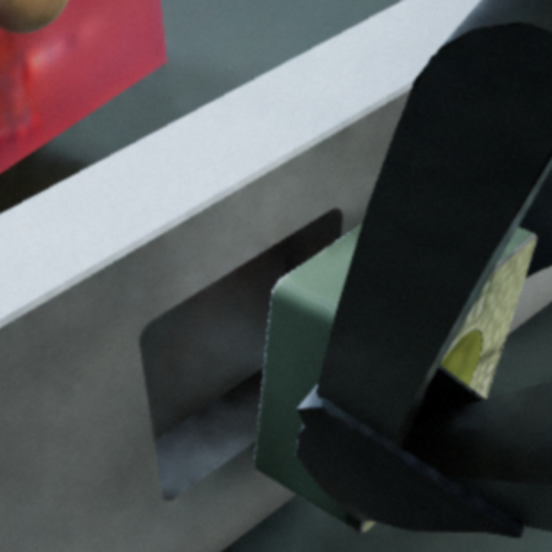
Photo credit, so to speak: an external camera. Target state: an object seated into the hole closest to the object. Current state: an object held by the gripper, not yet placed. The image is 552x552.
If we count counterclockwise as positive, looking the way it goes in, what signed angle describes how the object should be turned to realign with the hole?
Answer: 8°
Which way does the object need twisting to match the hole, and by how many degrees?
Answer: Counterclockwise, 8°
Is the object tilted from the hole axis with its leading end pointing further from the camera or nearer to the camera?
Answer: nearer
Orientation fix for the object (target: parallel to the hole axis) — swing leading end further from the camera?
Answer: yes
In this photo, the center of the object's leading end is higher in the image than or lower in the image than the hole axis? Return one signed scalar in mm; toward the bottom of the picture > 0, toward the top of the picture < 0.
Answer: -11.3
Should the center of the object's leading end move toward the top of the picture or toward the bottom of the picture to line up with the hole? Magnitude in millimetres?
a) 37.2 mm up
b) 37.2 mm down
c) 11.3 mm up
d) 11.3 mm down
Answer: d
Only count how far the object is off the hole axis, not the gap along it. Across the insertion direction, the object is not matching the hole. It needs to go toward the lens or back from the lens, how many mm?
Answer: Toward the lens, 7.0 mm.
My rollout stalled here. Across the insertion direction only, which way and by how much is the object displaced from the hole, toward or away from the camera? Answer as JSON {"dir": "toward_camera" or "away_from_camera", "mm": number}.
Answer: {"dir": "away_from_camera", "mm": 7.0}
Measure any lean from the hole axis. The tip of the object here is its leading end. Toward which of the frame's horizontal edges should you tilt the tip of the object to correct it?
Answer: Toward the top edge
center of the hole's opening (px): [249, 361]
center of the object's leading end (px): [332, 331]
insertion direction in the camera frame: [-0.61, -0.52, 0.60]
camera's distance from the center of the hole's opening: 15.1 cm
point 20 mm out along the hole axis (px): [343, 427]
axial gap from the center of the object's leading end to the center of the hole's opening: 5.3 mm
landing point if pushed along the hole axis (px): [308, 315]
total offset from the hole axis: 13.3 mm
